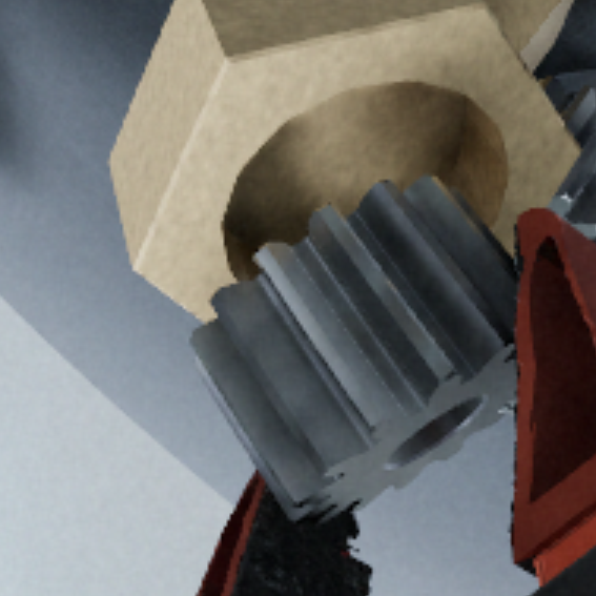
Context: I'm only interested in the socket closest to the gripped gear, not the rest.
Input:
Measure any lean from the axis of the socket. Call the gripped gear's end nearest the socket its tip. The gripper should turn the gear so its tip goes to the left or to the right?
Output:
So the tip goes to the right.
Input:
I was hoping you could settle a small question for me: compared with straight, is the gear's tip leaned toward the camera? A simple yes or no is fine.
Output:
Yes
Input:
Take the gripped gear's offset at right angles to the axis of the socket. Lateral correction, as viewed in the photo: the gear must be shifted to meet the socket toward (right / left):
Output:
Right
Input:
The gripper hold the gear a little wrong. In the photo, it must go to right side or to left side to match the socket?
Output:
Right side
